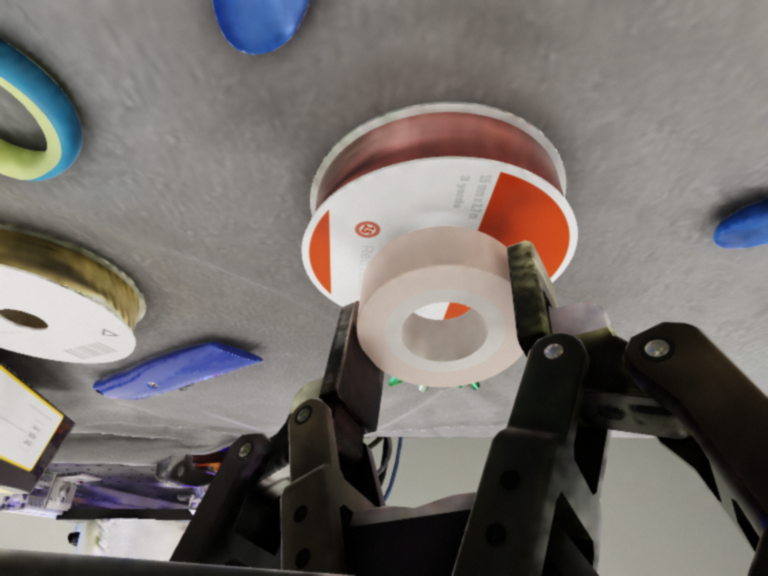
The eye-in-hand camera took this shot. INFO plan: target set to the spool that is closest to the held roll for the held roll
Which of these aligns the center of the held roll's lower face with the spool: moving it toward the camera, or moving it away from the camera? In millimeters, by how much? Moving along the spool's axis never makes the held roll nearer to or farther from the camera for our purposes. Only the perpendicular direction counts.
away, 8.8 mm

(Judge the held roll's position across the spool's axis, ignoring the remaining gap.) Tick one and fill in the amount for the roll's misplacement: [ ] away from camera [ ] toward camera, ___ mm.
Toward camera, 8.8 mm

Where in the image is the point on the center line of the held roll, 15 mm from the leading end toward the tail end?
[443, 323]

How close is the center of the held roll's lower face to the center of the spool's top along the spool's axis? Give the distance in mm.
18.2 mm

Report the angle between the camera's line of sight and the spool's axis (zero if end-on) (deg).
55°

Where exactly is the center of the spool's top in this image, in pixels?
[436, 262]

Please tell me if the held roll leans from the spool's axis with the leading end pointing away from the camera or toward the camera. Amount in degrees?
away, 17°

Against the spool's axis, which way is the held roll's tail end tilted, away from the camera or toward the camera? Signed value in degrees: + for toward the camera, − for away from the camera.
17

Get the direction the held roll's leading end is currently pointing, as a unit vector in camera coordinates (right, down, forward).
[0.04, -0.66, 0.75]

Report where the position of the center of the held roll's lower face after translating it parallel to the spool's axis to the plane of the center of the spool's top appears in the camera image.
[437, 248]

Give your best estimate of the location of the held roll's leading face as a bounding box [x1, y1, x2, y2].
[361, 224, 522, 345]

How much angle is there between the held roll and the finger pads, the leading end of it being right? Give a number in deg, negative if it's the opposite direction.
-3

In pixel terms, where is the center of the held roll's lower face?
[440, 291]
